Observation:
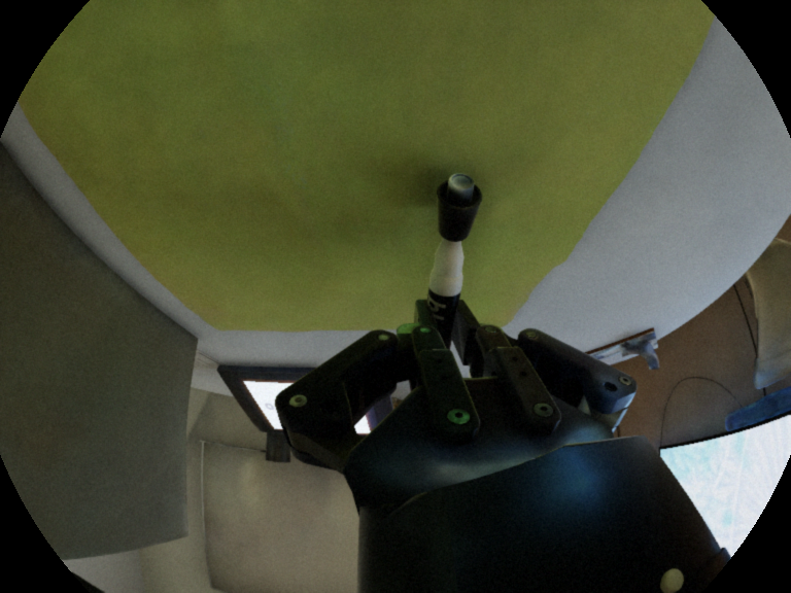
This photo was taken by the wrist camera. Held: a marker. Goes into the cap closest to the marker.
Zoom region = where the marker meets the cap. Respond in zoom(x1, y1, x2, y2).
zoom(380, 160, 530, 310)
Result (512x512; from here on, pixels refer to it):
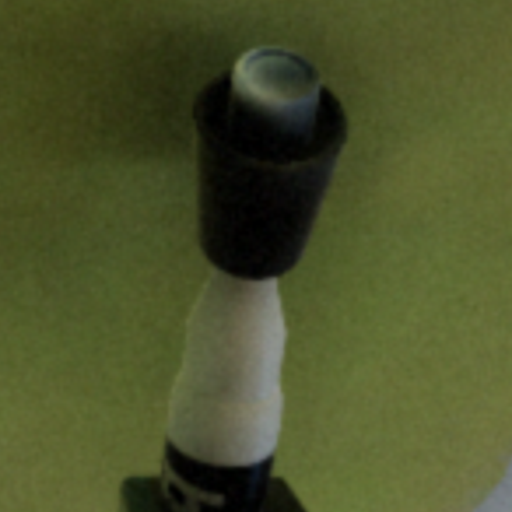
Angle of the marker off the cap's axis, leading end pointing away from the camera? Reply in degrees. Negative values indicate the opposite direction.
28
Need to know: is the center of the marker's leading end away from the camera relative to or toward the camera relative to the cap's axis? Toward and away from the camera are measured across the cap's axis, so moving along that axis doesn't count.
Toward
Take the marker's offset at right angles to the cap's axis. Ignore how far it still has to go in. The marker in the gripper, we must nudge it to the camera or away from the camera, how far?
Away from the camera, 2.3 mm.
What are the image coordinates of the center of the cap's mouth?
[251, 236]
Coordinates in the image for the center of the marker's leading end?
[244, 264]
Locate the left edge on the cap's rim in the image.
[199, 227]
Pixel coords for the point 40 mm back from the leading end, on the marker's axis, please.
[212, 492]
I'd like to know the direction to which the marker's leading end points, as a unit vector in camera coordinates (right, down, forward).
[0.03, -0.81, -0.59]
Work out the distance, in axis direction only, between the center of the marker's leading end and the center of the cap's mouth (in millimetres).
3.5 mm
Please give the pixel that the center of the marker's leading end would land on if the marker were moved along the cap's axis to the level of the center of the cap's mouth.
[247, 249]
